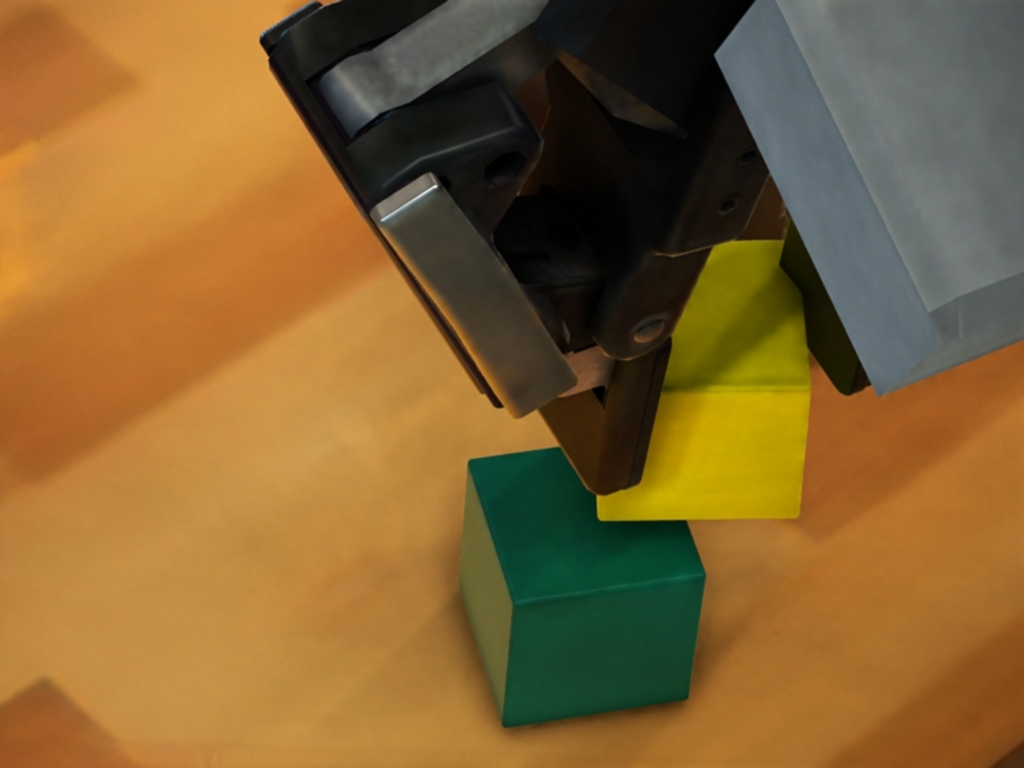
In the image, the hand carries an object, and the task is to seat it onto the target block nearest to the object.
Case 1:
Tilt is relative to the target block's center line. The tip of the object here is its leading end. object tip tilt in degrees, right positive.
3
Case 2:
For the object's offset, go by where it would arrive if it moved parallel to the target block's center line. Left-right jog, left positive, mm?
14.4 mm
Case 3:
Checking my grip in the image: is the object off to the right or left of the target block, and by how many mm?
Right, 14.4 mm
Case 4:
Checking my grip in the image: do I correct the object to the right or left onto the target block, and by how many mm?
Left, 14.4 mm
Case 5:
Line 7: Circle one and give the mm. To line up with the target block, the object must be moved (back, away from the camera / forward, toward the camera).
Forward, toward the camera, 9.1 mm
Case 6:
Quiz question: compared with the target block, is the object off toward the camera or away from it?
Away from it
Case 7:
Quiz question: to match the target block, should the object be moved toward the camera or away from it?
Toward it
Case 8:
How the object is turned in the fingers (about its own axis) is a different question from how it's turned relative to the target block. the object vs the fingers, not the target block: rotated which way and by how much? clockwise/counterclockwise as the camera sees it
clockwise, 27°
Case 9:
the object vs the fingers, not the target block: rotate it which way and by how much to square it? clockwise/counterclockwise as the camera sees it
counterclockwise, 27°
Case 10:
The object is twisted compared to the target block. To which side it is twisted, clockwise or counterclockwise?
Clockwise
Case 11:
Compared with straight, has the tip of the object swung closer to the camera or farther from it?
farther
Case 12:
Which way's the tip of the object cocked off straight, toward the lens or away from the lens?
Away
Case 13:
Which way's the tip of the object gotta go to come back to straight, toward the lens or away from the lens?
Toward
